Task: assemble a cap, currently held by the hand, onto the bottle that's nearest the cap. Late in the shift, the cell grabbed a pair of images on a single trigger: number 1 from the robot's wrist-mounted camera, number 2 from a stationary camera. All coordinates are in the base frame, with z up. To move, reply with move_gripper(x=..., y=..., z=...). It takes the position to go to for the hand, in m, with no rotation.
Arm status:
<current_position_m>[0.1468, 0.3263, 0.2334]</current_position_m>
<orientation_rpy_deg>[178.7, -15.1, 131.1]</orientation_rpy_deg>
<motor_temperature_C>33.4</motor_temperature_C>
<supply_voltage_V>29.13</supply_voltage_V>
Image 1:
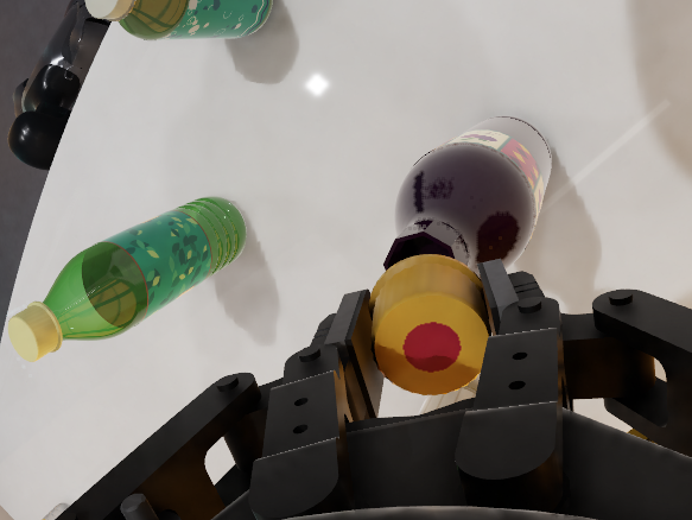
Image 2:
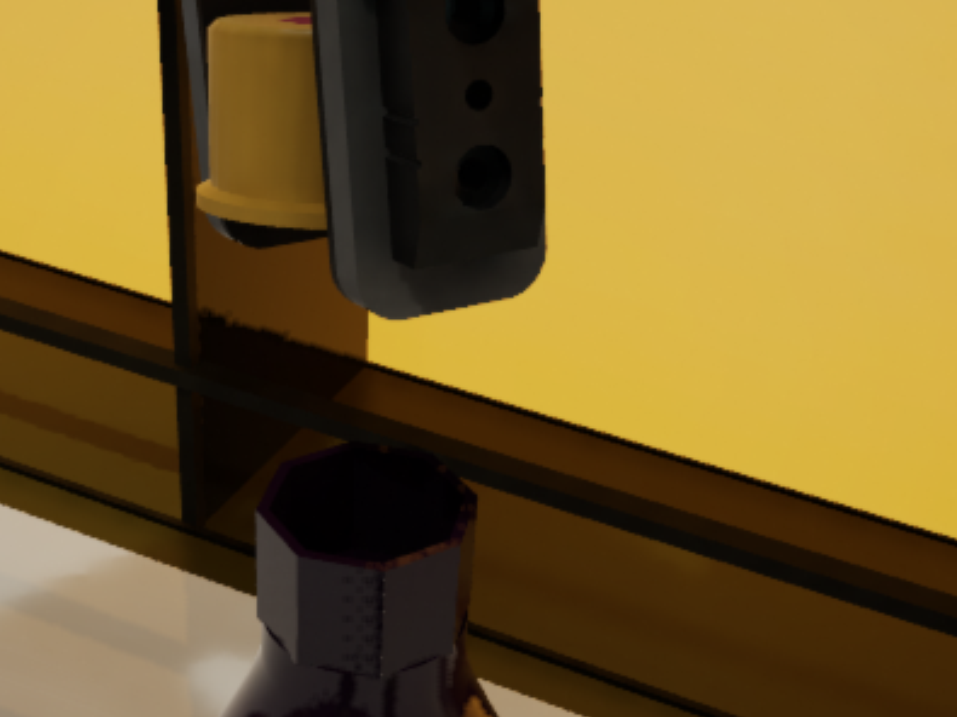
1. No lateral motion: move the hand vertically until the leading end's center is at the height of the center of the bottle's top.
move_gripper(x=0.1468, y=0.3263, z=0.2001)
